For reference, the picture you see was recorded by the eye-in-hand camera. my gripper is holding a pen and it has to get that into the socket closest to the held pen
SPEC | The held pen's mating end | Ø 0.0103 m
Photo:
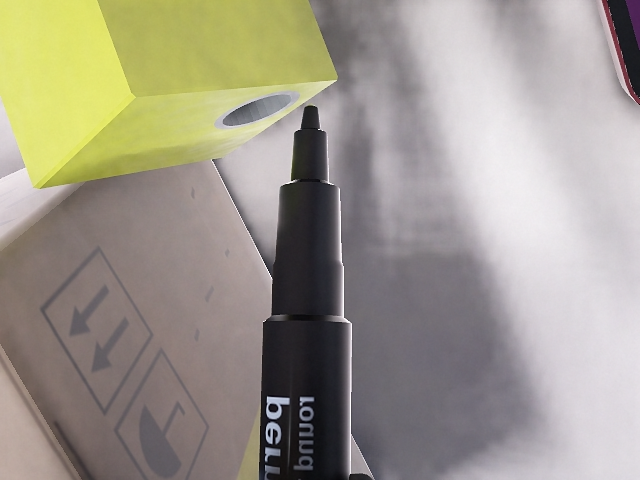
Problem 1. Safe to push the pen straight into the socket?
No. Tilt the pen's back end 21° to the right and 8° away from the viewer, pivoting on its leading end. Shift the pen 0.89 cm to the left. Then slide it straight in.
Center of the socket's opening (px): (257, 110)
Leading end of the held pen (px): (311, 102)
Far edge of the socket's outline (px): (261, 118)
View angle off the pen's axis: 69°
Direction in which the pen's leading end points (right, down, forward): [0.01, -0.99, 0.17]
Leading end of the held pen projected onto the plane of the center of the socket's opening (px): (306, 91)
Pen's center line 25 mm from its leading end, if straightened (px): (364, 240)
